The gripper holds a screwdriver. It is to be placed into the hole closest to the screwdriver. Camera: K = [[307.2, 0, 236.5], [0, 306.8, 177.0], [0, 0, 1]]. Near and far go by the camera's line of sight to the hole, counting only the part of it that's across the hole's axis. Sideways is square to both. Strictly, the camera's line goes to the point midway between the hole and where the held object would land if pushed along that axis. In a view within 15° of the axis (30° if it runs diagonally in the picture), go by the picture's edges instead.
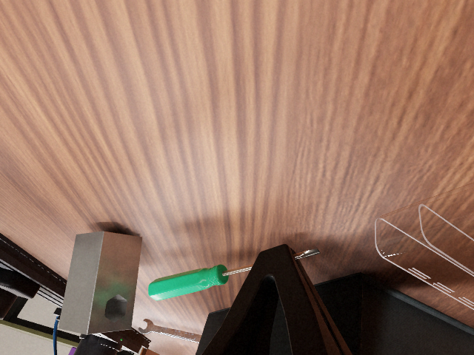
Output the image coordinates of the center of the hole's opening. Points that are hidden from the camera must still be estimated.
(116, 308)
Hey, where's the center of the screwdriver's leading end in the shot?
(153, 290)
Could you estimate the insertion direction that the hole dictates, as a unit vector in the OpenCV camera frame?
[-0.81, 0.17, 0.56]
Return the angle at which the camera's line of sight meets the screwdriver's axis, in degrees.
39
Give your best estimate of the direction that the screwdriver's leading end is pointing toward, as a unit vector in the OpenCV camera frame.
[-0.79, 0.34, 0.51]
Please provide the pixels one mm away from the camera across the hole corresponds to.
1.6
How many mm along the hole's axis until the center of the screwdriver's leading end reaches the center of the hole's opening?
14.0 mm
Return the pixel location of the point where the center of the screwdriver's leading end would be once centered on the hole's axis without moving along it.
(132, 310)
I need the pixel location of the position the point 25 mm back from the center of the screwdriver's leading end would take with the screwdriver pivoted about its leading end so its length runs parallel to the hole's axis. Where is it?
(185, 292)
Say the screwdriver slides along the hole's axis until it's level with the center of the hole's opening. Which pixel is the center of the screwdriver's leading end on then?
(137, 289)
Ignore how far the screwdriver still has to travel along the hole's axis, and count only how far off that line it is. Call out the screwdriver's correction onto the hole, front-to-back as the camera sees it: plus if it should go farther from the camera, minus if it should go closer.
-11.7 mm
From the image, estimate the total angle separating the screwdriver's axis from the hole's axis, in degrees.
11
